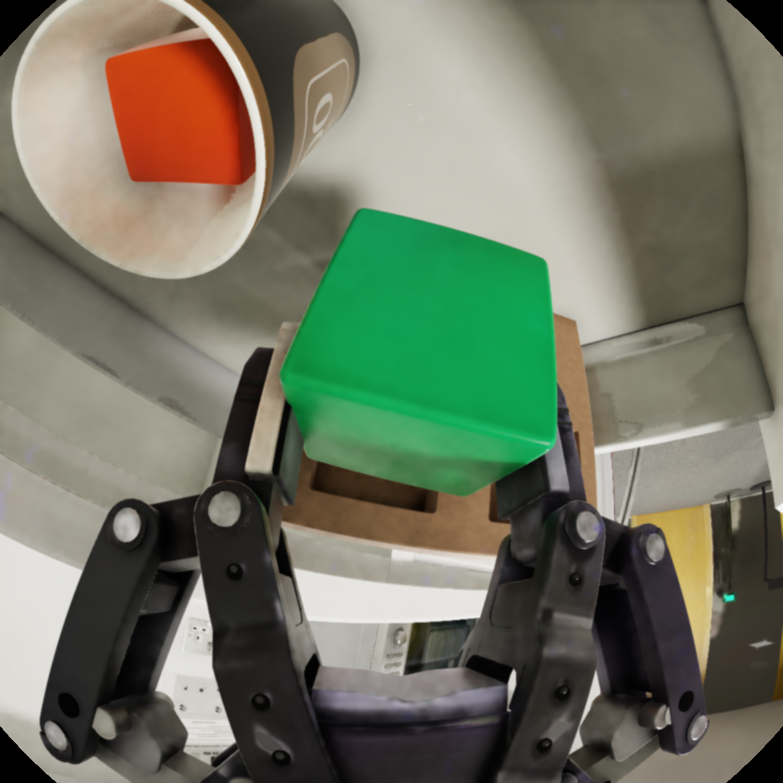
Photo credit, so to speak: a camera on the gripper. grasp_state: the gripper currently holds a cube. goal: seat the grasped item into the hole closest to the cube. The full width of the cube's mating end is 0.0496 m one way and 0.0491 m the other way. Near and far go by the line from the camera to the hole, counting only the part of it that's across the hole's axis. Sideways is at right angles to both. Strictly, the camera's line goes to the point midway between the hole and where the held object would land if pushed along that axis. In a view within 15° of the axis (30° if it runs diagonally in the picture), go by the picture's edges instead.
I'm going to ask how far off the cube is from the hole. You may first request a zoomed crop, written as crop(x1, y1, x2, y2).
crop(190, 220, 580, 610)
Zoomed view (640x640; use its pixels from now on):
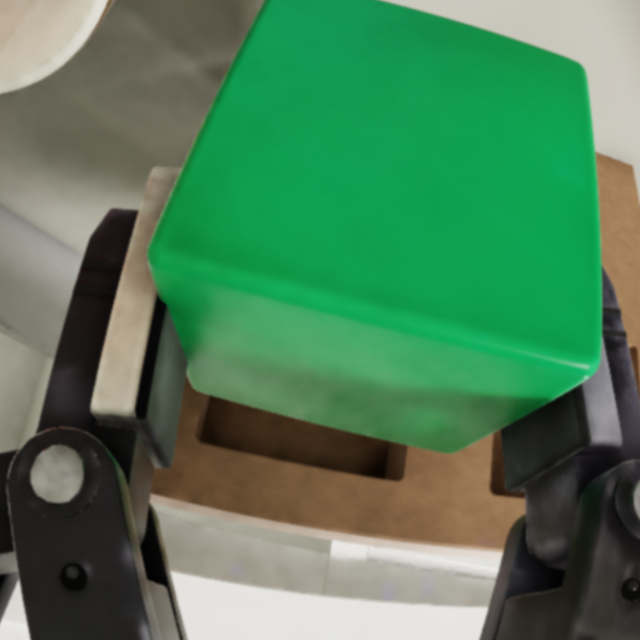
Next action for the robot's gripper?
Tilt the cube's rear end 2.8 degrees right and 2.9 degrees away from the camera, pivoting on its leading end. Twist it 3.5 degrees counterclockwise, as seen from its rear end. Shift the cube 0.6 mm left. Then guide it straight in.
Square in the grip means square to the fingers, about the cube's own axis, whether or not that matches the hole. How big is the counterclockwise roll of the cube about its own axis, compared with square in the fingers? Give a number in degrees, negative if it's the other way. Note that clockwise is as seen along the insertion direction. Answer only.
-9.9
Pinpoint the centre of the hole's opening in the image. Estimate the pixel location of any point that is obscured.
(317, 363)
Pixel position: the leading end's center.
(351, 302)
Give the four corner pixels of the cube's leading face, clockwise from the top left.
(263, 170), (484, 228), (454, 457), (188, 391)
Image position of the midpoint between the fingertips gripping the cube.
(358, 215)
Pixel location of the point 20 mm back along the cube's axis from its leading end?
(370, 251)
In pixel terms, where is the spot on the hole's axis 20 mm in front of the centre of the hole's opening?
(332, 333)
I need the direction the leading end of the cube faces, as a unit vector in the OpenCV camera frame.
[-0.12, 0.44, 0.89]
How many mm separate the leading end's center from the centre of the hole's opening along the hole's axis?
36.1 mm
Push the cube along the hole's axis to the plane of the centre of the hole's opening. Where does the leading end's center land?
(319, 364)
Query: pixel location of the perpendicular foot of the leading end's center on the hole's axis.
(348, 301)
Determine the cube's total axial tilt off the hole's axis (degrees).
4.1 degrees
